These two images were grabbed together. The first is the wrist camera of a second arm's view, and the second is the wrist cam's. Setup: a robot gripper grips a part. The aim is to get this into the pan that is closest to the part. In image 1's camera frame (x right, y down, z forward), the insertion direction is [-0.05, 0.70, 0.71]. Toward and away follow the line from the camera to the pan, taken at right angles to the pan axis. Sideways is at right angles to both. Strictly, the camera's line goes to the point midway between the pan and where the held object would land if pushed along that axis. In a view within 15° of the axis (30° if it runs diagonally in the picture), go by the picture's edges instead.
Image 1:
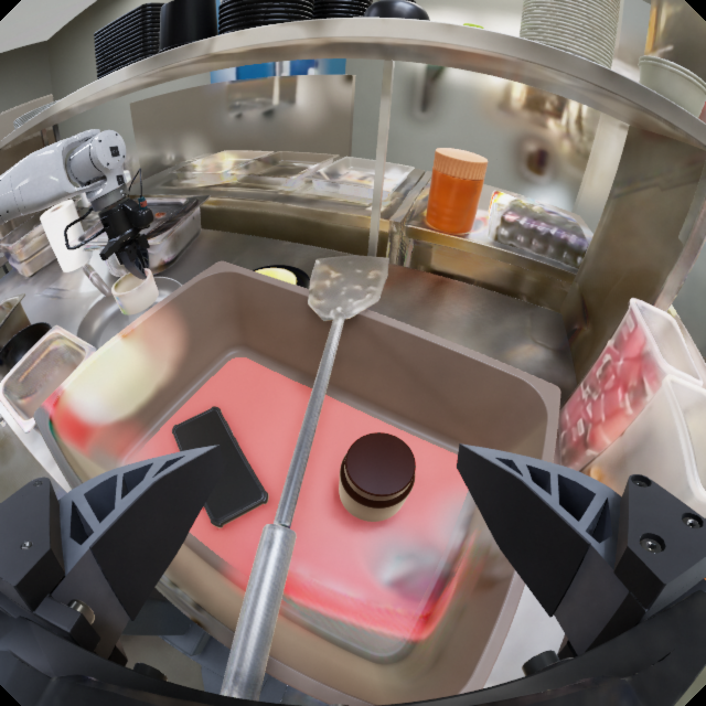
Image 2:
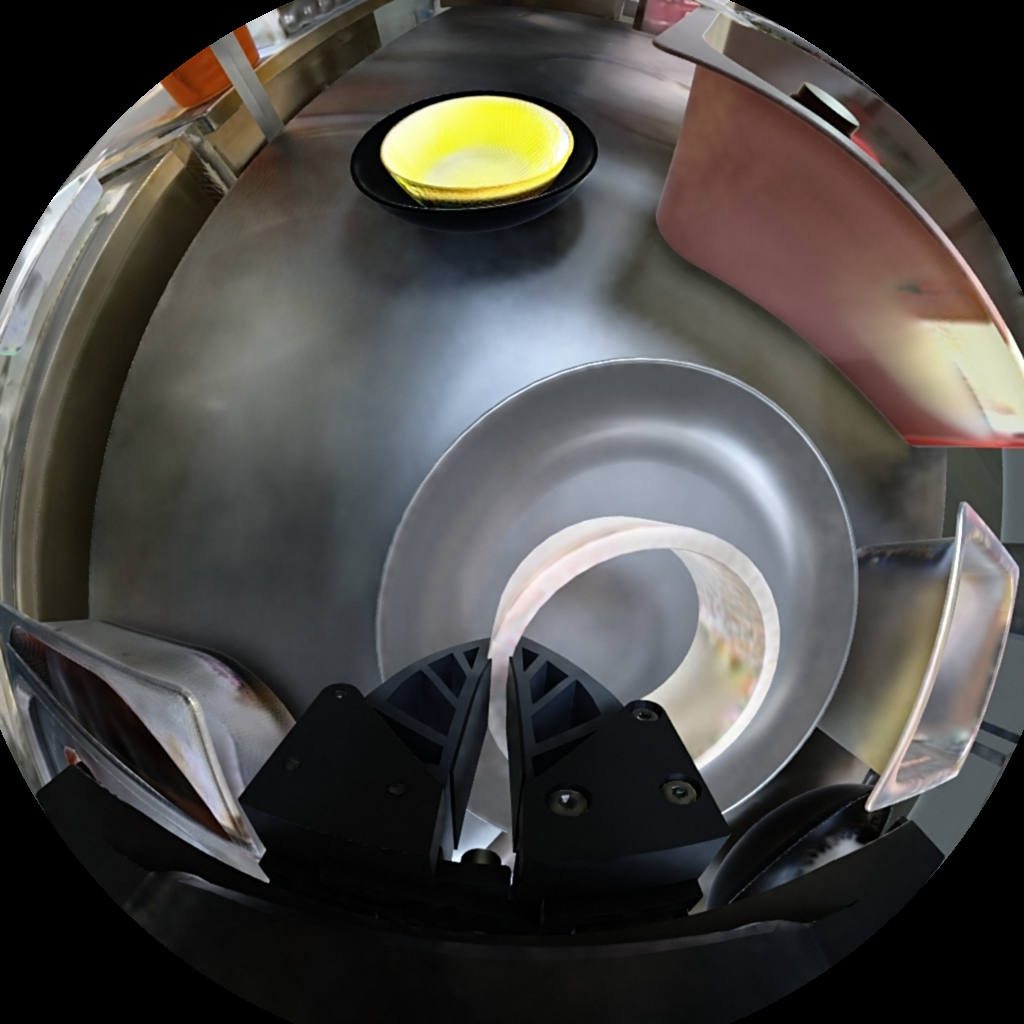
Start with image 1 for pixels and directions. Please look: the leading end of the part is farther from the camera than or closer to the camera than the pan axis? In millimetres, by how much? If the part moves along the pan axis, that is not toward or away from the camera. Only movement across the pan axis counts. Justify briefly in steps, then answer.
Image 1: leading end at (139, 300), pan at (128, 312)
Image 2: leading end at (609, 629), pan at (672, 646)
Let g be the gap along the axis, d the offset away from image 1's camera, and s the offset to the right in image 1
s ≈ 29.3 mm
In image 1 it looks 10.7 mm out along the axis: 0.86 g + 0.51 d - 0.01 s = 10.7
In image 2 it looks 9.5 mm across the axis (down is positive): 0.99 d - 0.12 s = 9.5
Solving: g = 5.0 mm, d = 13.1 mm
So: farther, 13.1 mm
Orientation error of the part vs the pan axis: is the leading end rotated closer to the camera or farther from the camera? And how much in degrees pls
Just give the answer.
closer, 3°
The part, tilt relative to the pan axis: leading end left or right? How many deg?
right, 2°
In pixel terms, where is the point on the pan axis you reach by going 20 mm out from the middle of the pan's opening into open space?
(125, 304)
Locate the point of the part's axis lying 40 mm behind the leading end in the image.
(132, 284)
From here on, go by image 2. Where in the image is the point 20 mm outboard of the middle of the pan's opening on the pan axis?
(692, 661)
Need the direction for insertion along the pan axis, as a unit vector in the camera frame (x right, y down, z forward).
[-0.01, 0.02, 1.00]
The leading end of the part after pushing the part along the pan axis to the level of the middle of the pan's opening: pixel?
(606, 625)
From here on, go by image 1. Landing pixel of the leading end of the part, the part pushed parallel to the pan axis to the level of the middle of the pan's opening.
(140, 302)
